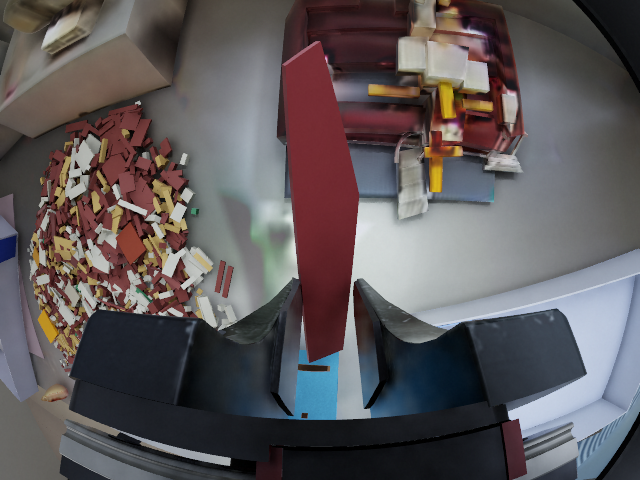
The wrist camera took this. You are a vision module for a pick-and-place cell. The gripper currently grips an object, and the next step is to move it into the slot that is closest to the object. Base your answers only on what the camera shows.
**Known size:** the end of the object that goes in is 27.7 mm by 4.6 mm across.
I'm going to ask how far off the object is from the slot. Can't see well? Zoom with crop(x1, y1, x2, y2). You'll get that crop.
crop(190, 230, 400, 440)
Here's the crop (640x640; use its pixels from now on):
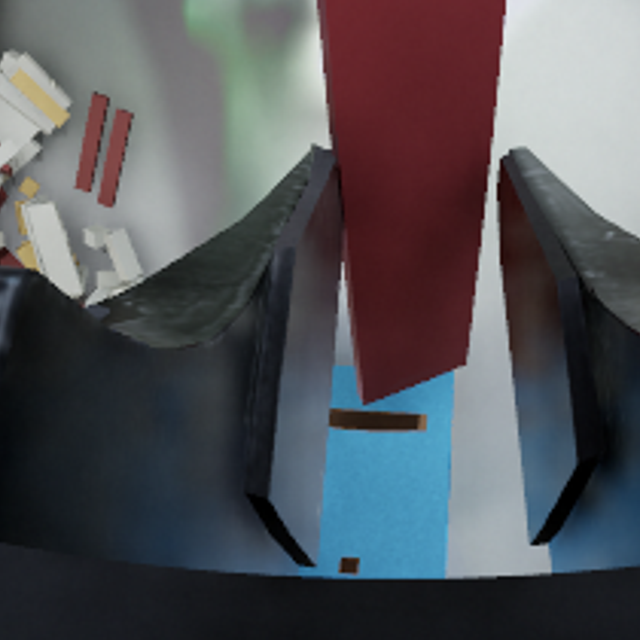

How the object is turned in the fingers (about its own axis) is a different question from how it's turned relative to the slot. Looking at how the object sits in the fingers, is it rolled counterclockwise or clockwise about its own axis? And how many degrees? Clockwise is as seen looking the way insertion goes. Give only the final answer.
counterclockwise, 24°

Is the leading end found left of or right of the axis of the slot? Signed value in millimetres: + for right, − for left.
12.5

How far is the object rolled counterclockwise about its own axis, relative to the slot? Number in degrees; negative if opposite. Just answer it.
28

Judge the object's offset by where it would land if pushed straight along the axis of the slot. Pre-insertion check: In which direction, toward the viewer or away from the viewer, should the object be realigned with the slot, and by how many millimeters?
Away from the viewer, 4.9 mm

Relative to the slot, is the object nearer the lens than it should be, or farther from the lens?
Nearer

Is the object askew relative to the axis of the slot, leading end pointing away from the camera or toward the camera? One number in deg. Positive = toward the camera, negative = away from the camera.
-7

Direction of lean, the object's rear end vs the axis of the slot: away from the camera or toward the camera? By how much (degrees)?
toward, 7°

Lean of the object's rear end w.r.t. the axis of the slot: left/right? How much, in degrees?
left, 1°
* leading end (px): [412, 379]
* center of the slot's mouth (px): [365, 420]
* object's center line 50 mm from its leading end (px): [412, 268]
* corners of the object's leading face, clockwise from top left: [357, 392], [459, 352], [467, 364], [364, 406]
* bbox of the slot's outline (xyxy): [311, 408, 419, 430]
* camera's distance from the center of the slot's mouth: 24.4 cm
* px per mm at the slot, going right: 3.7
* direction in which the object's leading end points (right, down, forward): [0.02, 0.76, 0.65]
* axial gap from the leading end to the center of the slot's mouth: 27.7 mm
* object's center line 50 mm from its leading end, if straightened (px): [413, 243]
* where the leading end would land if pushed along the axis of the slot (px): [412, 434]
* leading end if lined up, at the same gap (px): [361, 364]
